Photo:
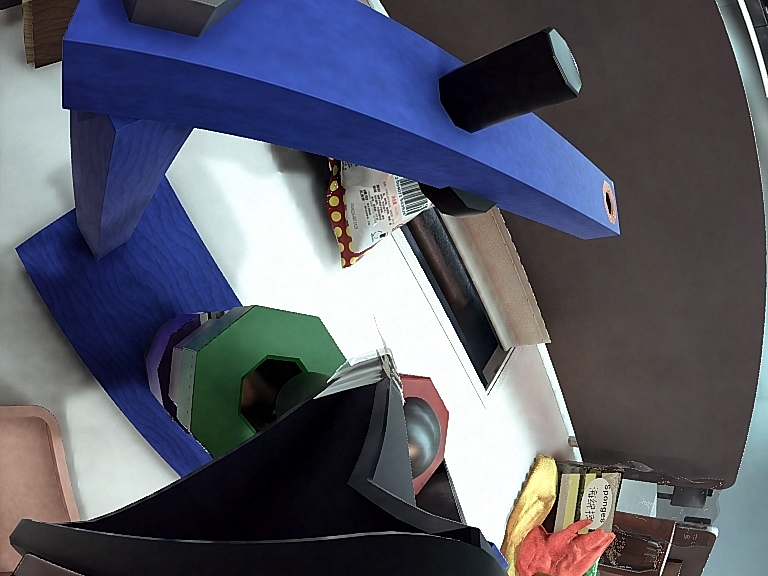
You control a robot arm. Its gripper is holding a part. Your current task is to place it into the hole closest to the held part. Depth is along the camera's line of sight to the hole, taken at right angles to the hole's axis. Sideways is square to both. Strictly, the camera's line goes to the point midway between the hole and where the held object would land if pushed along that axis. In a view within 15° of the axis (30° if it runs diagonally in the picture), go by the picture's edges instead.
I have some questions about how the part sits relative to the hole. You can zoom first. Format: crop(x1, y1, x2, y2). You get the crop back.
crop(200, 210, 540, 550)
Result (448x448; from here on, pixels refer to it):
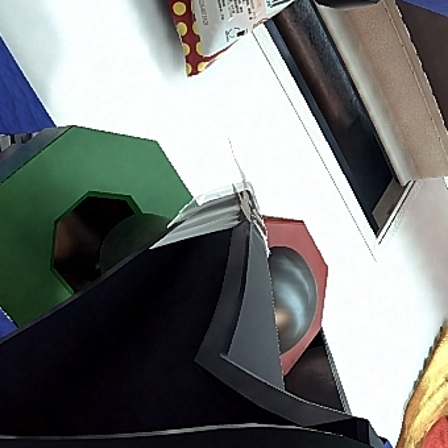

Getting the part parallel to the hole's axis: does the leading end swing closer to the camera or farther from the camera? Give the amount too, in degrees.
0 deg

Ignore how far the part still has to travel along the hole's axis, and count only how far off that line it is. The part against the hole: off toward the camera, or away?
away

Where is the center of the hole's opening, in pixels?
[103, 247]

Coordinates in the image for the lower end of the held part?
[133, 256]

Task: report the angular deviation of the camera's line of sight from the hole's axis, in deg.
28

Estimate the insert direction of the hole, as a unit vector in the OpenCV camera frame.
[-0.67, 0.07, 0.74]

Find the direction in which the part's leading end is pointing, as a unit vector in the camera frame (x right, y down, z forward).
[-0.66, 0.06, 0.75]

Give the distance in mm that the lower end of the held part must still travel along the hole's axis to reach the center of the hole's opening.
2.2 mm

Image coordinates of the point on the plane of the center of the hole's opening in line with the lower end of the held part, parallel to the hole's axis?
[129, 255]
